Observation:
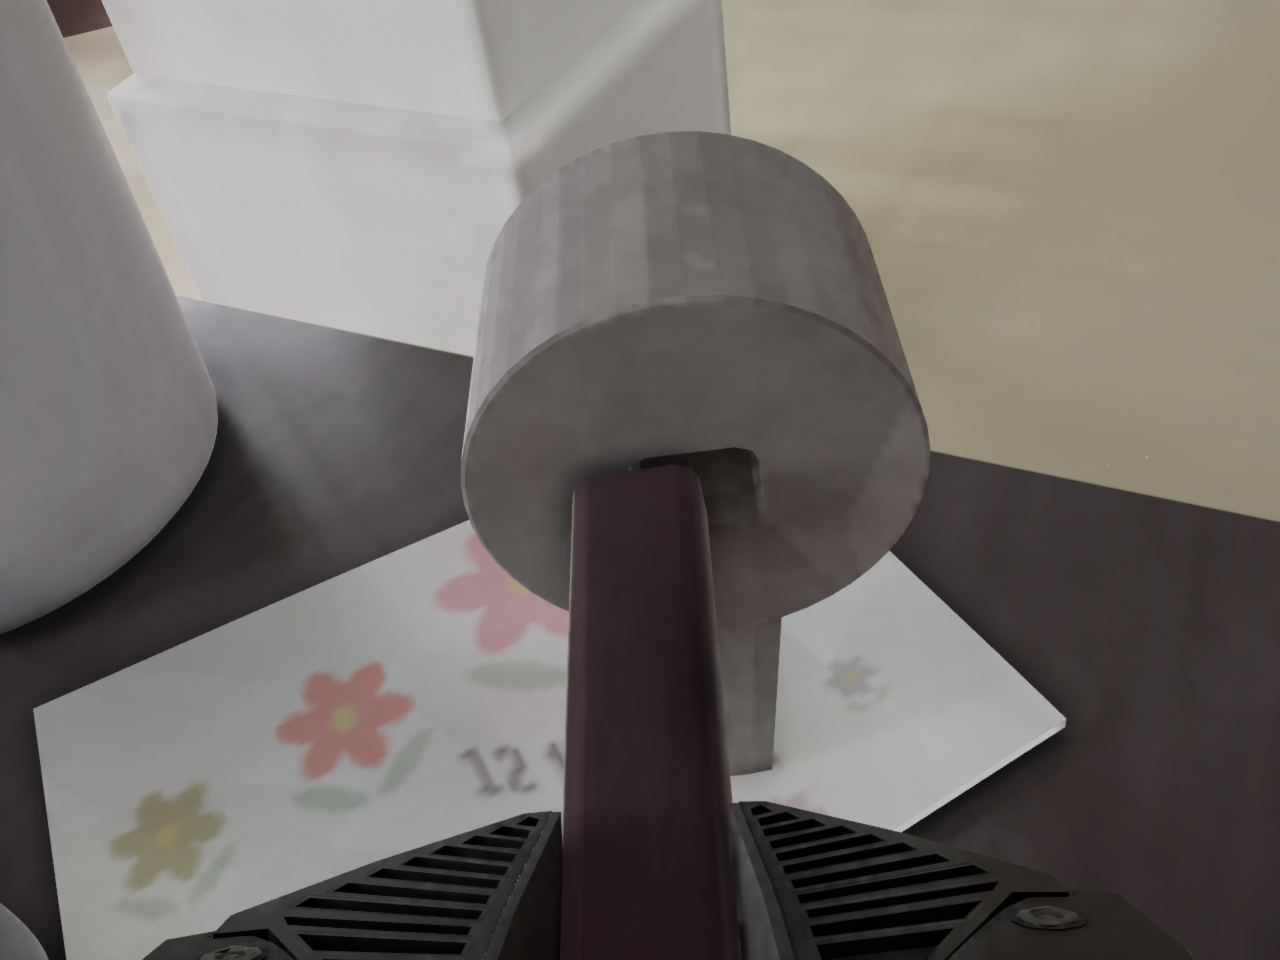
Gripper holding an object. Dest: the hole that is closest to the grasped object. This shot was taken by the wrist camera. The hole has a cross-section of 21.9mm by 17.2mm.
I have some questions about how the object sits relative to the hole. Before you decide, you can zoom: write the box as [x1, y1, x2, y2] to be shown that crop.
[290, 270, 860, 840]
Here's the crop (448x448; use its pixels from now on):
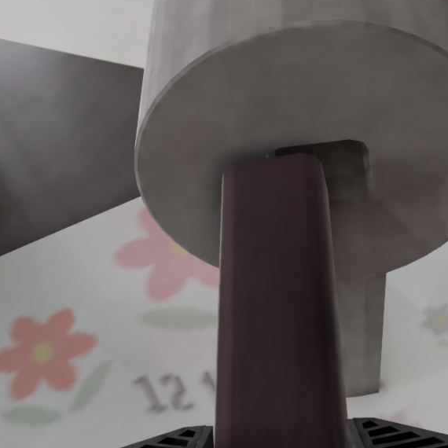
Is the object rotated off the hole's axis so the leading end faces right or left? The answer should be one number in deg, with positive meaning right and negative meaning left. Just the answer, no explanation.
1
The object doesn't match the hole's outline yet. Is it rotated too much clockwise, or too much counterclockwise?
It's rotated too much counterclockwise.
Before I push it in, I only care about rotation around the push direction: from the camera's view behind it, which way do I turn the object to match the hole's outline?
Clockwise
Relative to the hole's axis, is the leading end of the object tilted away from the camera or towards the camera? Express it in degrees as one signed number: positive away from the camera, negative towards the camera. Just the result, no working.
1
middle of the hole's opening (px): (318, 173)
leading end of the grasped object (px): (275, 185)
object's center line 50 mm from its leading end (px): (281, 396)
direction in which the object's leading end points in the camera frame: [-0.02, -0.69, 0.72]
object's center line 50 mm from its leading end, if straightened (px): (284, 398)
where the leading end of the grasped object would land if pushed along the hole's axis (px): (275, 176)
